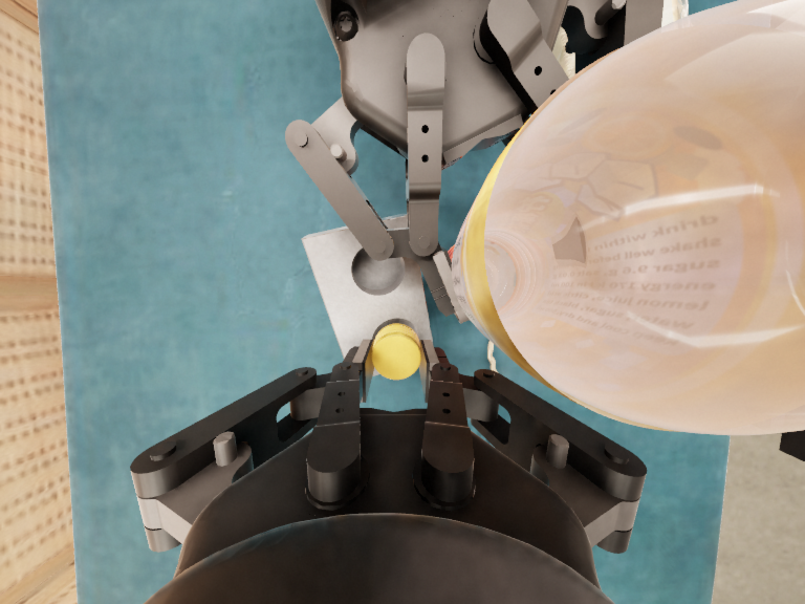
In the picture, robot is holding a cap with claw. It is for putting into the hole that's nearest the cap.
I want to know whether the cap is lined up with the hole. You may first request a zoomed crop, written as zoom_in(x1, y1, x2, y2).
zoom_in(350, 290, 460, 400)
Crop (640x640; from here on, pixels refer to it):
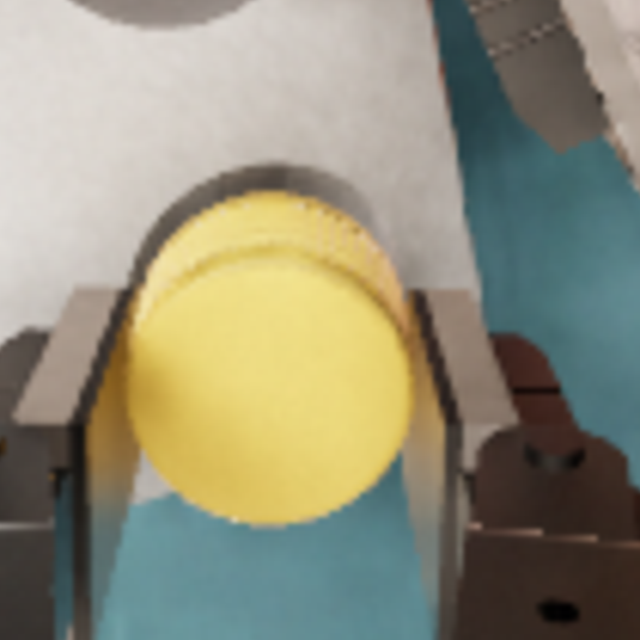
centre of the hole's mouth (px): (265, 290)
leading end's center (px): (272, 323)
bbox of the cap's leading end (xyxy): [140, 194, 403, 448]
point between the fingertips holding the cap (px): (271, 394)
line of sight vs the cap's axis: 19.9°
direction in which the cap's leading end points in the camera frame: [-0.01, -0.17, 0.99]
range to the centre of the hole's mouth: 17.2 cm
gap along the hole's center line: 8 mm
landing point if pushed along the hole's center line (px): (260, 290)
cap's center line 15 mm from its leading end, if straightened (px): (299, 396)

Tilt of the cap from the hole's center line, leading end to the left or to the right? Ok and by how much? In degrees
right, 7.2°

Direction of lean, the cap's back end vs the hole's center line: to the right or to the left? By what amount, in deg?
left, 7.2°

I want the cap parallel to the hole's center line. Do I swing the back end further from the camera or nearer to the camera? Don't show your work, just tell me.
further
